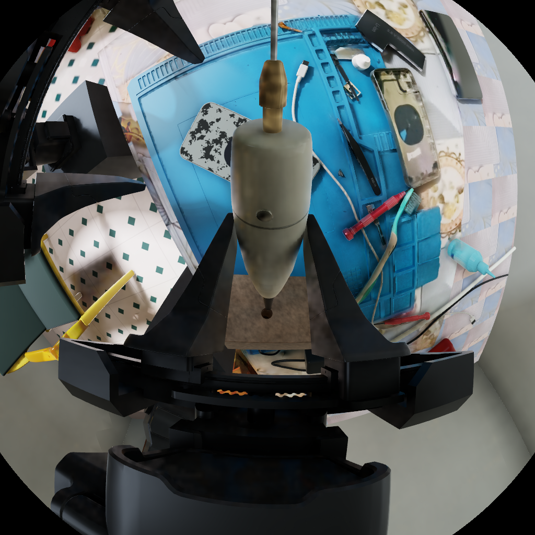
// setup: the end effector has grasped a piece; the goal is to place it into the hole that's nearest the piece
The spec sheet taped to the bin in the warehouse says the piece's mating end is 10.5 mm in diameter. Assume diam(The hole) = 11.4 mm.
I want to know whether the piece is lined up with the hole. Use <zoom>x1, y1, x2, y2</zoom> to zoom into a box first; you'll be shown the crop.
<zoom>220, 250, 320, 350</zoom>
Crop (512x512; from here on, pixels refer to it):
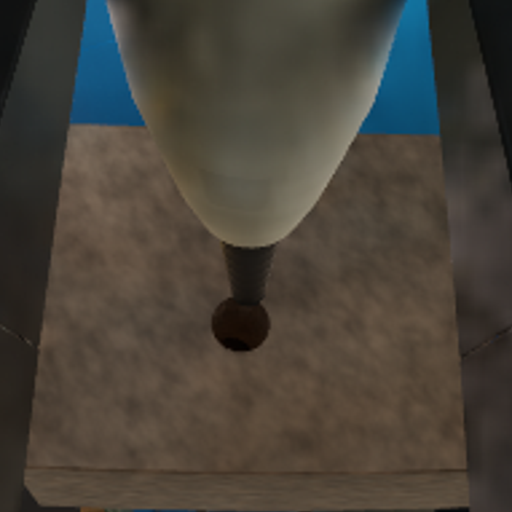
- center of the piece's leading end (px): (248, 290)
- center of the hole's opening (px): (240, 323)
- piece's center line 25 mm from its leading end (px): (249, 237)
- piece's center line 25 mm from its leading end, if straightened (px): (260, 244)
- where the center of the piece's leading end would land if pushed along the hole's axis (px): (244, 305)
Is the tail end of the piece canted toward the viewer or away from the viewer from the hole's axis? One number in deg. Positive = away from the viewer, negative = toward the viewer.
1
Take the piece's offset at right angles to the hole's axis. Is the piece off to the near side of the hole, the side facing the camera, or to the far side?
far
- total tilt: 5°
